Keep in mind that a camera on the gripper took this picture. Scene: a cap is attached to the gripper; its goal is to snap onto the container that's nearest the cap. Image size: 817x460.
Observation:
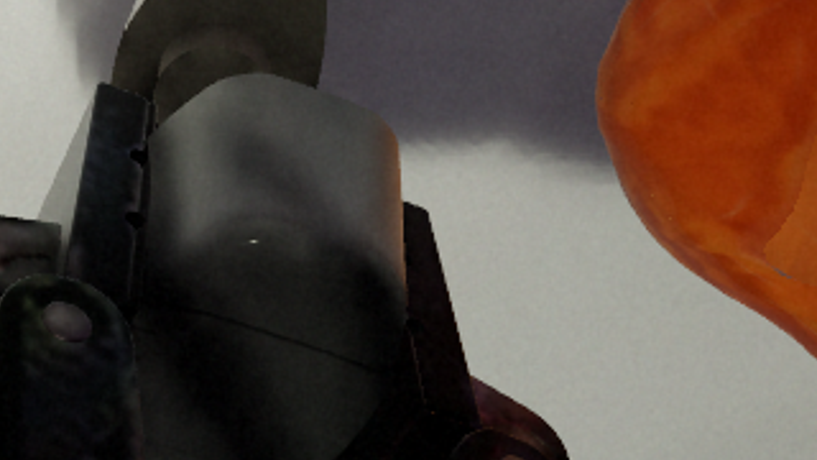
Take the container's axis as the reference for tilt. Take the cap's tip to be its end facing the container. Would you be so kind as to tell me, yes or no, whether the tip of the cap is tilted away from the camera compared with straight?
No
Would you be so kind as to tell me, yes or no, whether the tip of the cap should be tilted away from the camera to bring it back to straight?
Yes
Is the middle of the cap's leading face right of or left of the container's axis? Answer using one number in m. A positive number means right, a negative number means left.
0.0041
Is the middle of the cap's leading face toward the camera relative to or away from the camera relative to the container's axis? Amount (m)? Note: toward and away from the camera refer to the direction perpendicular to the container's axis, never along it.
0.0004 m toward
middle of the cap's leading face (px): (239, 232)
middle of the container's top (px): (213, 104)
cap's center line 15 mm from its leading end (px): (233, 334)
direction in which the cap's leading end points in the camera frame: [0.07, -0.60, 0.80]
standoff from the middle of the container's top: 0.0422 m
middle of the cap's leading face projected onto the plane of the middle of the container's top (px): (241, 103)
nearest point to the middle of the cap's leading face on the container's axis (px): (203, 233)
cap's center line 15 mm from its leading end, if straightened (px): (238, 297)
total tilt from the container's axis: 19 degrees
